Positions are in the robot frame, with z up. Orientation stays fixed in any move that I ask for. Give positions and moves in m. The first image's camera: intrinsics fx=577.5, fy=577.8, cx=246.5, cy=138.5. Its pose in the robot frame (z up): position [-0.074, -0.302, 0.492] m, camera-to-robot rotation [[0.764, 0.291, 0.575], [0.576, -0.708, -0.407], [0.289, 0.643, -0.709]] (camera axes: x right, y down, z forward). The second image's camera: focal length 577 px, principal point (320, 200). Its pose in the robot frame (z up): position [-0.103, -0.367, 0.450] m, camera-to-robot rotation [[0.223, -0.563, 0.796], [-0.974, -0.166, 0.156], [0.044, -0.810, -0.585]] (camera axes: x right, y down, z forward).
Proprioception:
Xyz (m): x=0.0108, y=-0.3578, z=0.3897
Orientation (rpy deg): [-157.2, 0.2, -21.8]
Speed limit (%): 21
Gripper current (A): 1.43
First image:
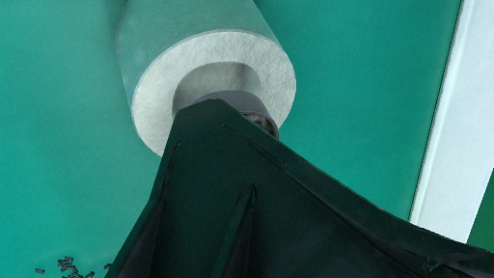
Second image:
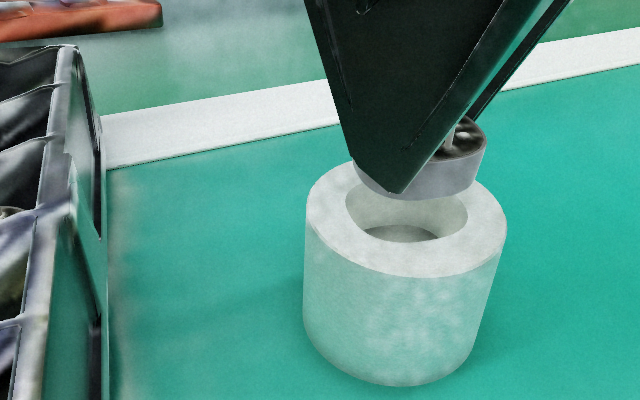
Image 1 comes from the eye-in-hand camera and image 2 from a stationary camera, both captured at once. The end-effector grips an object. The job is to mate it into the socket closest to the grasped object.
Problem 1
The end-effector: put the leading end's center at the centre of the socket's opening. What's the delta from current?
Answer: x=0.0022, y=0.0002, z=-0.0116
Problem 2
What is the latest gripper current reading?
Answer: 1.43 A
